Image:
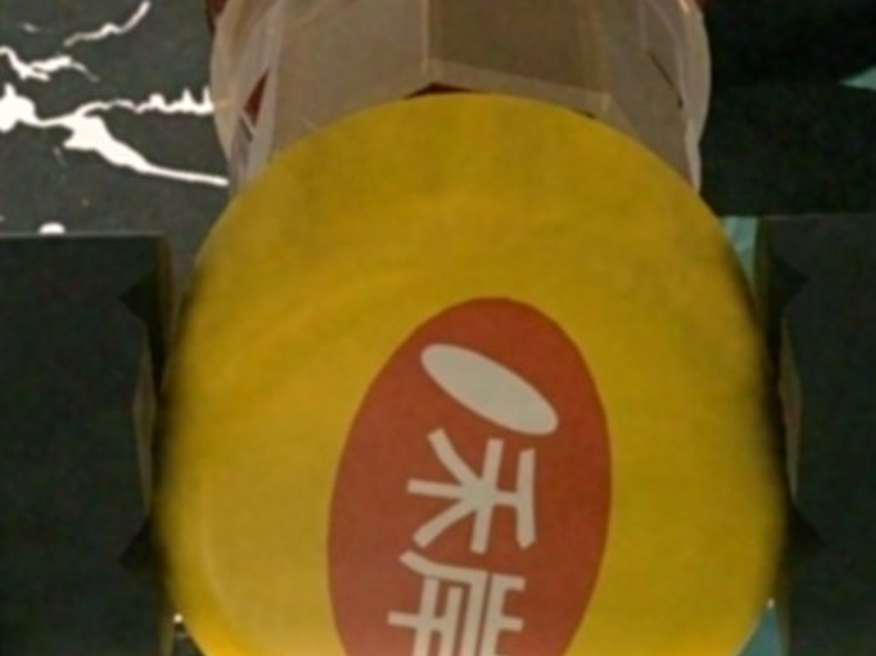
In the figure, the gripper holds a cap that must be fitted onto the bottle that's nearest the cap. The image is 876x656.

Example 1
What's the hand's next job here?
Tilt the cap's rear end 12 degrees away from the camera, pivoting on its leading end. Shift the cap 2.0 mm towards the camera. Then push it straight on.
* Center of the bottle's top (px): [466, 257]
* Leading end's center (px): [466, 366]
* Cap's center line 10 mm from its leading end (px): [468, 453]
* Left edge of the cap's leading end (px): [174, 375]
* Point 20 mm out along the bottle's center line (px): [474, 493]
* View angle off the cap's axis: 25 degrees
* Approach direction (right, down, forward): [0.02, -0.50, 0.87]
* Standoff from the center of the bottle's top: 7.3 mm
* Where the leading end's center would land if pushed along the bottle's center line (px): [463, 287]
